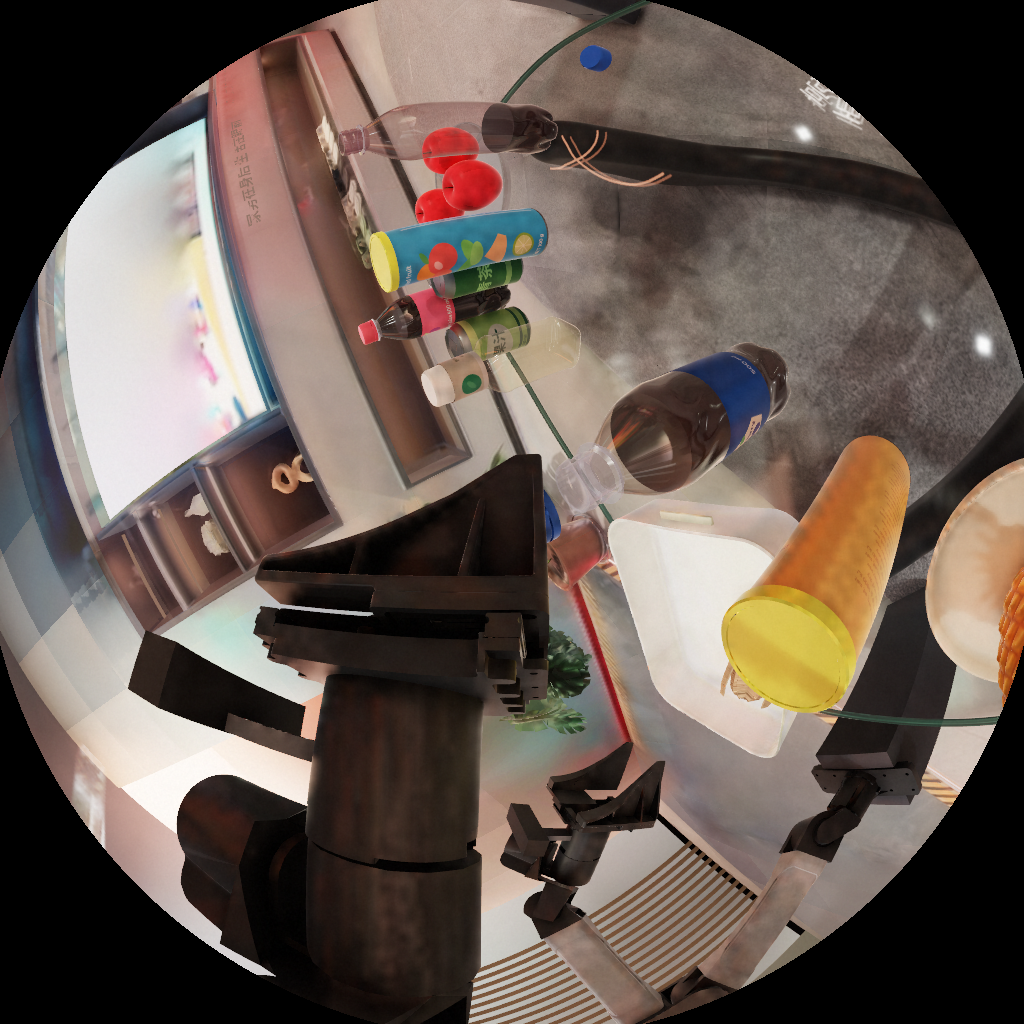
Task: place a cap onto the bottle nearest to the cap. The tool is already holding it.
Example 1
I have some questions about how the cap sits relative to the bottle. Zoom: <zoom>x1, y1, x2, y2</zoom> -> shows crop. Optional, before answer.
<zoom>460, 430, 600, 570</zoom>
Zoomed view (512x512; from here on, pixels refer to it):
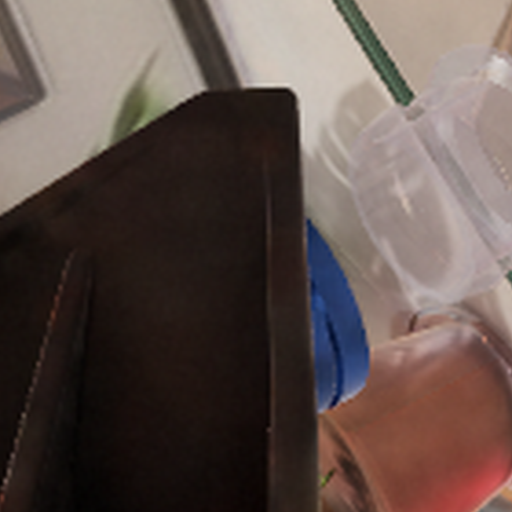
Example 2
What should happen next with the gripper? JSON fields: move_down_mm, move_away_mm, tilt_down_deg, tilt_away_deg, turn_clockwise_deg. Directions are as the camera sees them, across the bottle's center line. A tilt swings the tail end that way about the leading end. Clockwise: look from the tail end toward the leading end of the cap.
{"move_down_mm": 0.1, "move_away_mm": 0.2, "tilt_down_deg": 1, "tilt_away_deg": 0, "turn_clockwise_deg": 0}
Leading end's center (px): (291, 285)
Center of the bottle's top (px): (408, 217)
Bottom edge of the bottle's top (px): (458, 303)
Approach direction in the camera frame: [0.83, -0.47, 0.32]
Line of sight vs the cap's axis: 67.9°
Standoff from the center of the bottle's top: 0.0190 m
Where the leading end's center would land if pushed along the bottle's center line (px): (408, 217)
